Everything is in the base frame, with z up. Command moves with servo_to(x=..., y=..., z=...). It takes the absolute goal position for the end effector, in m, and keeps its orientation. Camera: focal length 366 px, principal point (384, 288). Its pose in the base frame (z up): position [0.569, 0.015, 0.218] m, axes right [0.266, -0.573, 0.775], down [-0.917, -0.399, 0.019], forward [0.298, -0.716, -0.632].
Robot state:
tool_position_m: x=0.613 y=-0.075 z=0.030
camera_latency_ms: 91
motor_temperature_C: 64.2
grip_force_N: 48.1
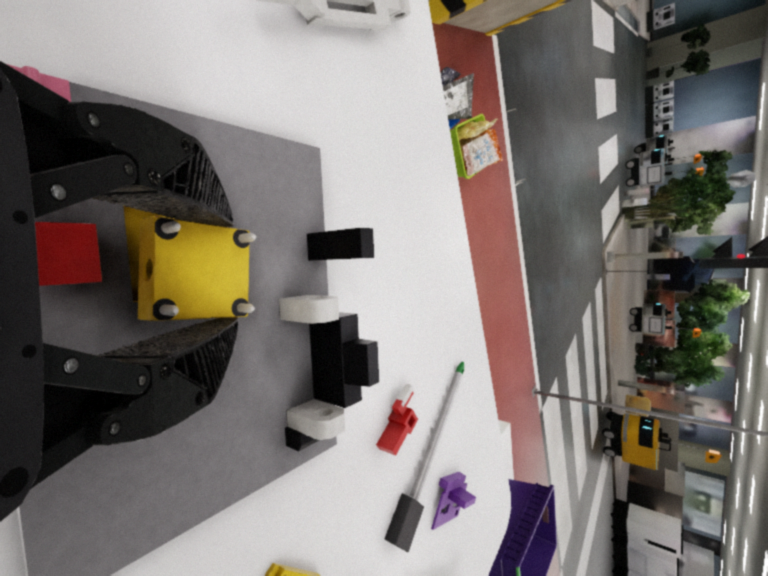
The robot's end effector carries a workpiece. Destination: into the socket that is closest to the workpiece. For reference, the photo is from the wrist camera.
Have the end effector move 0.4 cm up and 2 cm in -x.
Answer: servo_to(x=0.593, y=-0.075, z=0.034)
